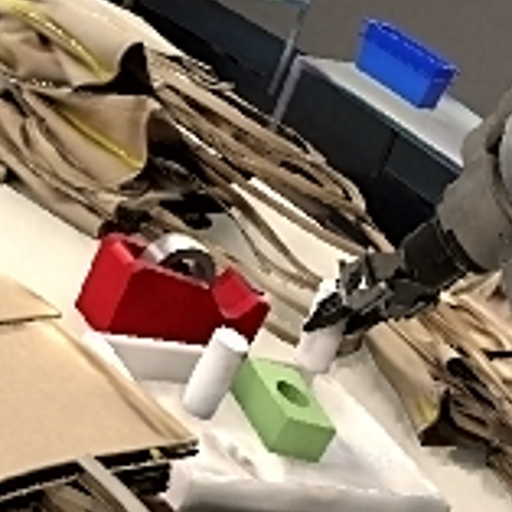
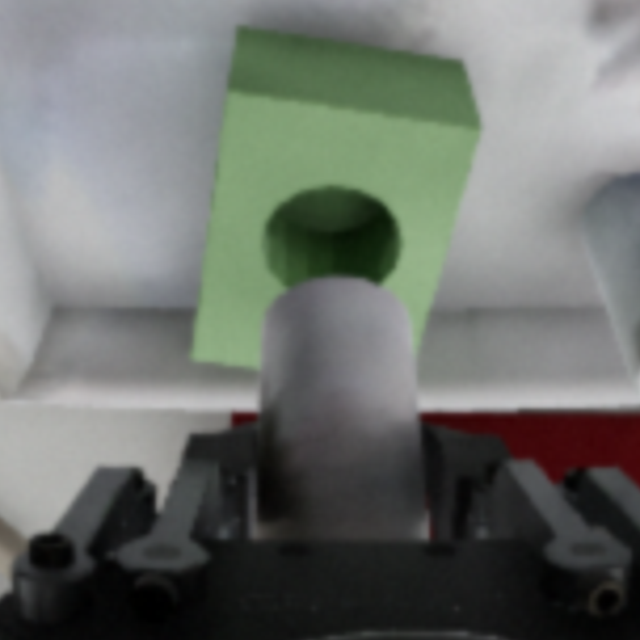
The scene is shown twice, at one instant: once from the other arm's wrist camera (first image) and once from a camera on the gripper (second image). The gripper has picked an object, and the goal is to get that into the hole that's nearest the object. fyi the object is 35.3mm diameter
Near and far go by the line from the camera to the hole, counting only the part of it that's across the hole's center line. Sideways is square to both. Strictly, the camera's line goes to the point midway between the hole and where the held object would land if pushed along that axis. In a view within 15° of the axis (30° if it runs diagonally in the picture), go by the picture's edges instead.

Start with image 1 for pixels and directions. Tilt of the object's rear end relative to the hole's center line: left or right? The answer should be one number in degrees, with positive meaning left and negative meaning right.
8
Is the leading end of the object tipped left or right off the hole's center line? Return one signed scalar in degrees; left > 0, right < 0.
-8
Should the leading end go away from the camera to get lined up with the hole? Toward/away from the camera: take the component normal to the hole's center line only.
Yes
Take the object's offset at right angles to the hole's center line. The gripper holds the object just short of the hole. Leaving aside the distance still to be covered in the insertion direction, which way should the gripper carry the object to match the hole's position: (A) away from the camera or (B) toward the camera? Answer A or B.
A
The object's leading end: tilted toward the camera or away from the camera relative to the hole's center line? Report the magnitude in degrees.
Toward, 5 degrees
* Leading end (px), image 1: [310, 365]
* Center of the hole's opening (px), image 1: [292, 394]
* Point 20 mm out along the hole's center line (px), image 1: [302, 377]
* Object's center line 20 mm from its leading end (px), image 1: [318, 345]
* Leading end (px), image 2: [336, 320]
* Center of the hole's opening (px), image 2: [331, 245]
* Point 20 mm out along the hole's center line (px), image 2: [332, 291]
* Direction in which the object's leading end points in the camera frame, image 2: [0.00, -0.65, 0.76]
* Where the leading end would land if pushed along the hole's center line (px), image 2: [334, 237]
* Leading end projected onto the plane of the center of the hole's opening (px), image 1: [293, 396]
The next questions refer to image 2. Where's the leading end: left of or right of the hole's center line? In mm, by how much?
Right, 1 mm
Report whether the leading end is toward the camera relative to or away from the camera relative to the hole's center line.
Toward
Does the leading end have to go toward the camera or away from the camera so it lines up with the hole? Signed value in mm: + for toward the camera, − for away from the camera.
-2
